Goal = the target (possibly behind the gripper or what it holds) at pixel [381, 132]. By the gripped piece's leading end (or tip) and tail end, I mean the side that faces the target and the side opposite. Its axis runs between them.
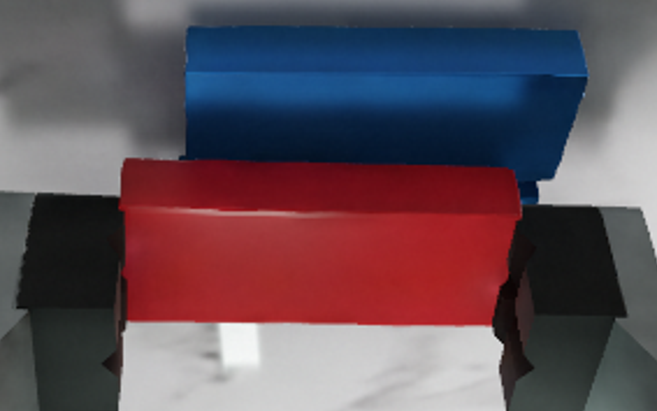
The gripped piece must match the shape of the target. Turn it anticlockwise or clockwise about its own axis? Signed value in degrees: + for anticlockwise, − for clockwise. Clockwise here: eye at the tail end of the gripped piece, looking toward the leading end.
1
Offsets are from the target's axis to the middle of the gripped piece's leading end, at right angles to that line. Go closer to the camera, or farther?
Closer.
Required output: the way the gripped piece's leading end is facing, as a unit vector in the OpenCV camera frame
[-0.05, -0.65, 0.76]
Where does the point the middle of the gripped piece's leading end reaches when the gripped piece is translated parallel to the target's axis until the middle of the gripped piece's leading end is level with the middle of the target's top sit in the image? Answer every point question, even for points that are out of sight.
(313, 186)
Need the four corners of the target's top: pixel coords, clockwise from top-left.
(182, 72), (593, 75), (555, 183), (184, 185)
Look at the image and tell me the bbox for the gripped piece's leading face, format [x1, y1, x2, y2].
[122, 156, 515, 279]
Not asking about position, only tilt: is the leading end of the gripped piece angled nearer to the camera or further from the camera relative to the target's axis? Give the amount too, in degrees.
Further, 9 degrees
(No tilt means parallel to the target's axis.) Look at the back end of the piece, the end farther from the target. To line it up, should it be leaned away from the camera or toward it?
Away
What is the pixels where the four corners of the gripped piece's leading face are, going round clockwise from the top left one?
(122, 156), (515, 166), (489, 279), (125, 272)
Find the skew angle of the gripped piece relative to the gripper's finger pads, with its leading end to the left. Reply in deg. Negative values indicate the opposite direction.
0
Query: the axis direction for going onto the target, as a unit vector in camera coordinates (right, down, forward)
[-0.07, -0.76, 0.65]
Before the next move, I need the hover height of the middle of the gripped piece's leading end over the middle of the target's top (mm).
4.7 mm
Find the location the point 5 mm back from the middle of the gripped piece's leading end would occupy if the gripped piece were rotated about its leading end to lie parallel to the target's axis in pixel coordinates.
(317, 259)
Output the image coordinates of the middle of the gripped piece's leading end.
(315, 221)
